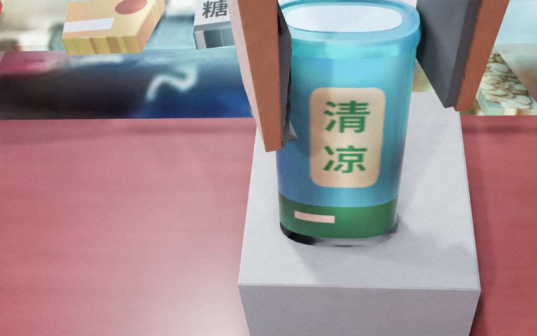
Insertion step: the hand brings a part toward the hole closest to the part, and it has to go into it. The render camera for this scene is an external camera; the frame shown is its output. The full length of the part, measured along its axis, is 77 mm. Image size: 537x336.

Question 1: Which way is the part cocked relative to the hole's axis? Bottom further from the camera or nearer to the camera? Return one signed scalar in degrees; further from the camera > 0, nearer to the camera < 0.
-5

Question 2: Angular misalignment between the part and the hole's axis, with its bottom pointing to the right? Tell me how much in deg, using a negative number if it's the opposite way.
-2

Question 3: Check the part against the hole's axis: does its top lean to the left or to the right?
right

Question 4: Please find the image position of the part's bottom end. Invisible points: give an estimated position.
(337, 213)

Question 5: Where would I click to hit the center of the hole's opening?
(338, 219)

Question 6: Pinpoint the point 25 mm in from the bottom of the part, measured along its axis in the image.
(339, 160)

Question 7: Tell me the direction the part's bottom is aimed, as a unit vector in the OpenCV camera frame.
[0.05, 0.70, 0.71]

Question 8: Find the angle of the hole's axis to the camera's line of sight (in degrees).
35

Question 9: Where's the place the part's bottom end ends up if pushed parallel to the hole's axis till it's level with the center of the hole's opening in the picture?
(337, 219)

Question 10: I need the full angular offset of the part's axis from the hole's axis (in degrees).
6

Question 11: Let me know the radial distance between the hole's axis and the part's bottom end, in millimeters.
0.4
